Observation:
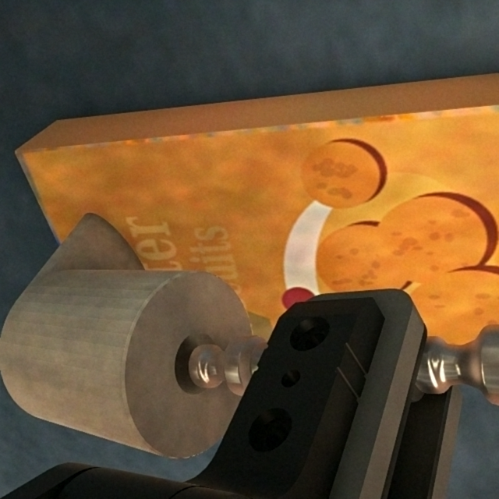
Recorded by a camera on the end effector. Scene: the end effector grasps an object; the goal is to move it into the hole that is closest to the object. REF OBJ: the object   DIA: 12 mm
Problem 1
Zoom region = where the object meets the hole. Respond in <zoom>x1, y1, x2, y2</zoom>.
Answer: <zoom>130, 310, 250, 430</zoom>
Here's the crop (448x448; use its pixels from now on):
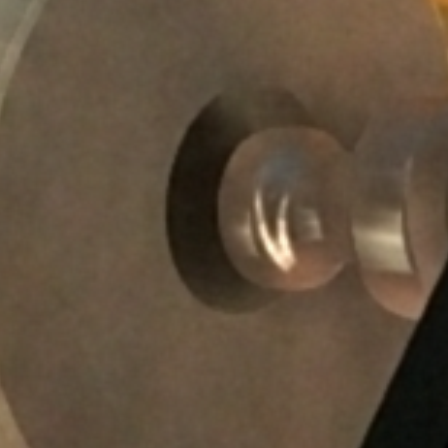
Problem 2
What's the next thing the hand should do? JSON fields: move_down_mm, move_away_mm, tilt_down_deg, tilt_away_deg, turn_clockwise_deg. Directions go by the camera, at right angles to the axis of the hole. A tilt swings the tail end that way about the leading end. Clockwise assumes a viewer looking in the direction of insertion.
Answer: {"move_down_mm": -0.5, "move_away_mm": -0.2, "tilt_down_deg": 6, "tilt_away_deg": 0, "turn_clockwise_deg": 0}
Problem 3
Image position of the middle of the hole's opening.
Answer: [249, 196]
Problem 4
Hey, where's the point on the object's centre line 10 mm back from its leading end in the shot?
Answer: [390, 206]
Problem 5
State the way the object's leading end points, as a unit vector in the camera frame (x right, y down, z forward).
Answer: [-0.78, 0.13, 0.61]
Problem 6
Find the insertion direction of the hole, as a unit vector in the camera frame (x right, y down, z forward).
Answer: [-0.78, 0.02, 0.63]
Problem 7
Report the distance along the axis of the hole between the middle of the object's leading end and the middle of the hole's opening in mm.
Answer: 0.6 mm
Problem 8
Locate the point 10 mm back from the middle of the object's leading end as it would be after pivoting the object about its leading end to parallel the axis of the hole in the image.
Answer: [388, 227]
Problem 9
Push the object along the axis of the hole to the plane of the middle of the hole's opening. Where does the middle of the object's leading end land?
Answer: [250, 206]
